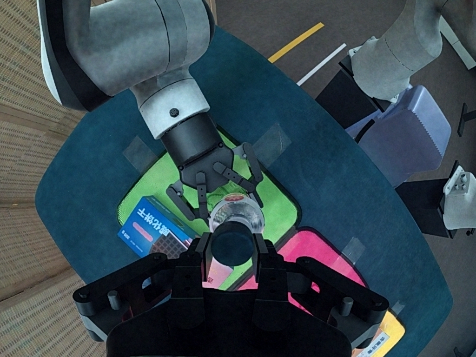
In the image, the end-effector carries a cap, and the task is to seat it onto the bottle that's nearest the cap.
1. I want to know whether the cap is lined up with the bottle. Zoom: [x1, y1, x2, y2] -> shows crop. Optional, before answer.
[190, 210, 290, 310]
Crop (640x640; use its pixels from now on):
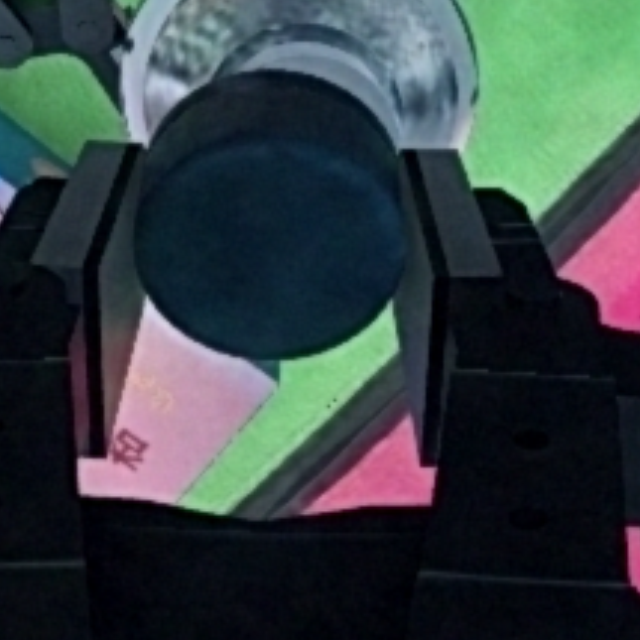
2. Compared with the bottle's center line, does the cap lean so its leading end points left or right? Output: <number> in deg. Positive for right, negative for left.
1
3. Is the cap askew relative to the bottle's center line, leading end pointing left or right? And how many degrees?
Right, 1°
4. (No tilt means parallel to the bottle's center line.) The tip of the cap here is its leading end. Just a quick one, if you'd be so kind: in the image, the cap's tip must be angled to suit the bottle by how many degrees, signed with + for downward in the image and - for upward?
+18°
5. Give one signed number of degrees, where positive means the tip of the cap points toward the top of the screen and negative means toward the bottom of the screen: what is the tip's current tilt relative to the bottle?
18
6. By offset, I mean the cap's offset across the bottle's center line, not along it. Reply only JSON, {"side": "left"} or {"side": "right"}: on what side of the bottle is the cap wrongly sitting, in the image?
{"side": "left"}
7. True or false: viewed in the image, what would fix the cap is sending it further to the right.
True
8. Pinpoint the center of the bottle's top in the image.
(304, 148)
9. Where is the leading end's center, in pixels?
(271, 182)
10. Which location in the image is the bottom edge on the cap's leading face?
(272, 287)
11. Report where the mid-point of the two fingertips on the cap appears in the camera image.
(270, 242)
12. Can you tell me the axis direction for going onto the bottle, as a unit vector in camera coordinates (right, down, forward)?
[-0.02, 0.07, 1.00]
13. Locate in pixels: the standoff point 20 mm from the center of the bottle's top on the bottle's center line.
(307, 179)
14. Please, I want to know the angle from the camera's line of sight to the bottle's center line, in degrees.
11°
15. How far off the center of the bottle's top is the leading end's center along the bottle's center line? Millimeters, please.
Unclear when looking along the axis: probably 20 to 40 mm. A look from the side would settle it.
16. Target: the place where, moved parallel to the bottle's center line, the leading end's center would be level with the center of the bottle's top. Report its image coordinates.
(272, 144)
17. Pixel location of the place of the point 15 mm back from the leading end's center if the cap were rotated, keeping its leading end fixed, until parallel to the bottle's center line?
(270, 211)
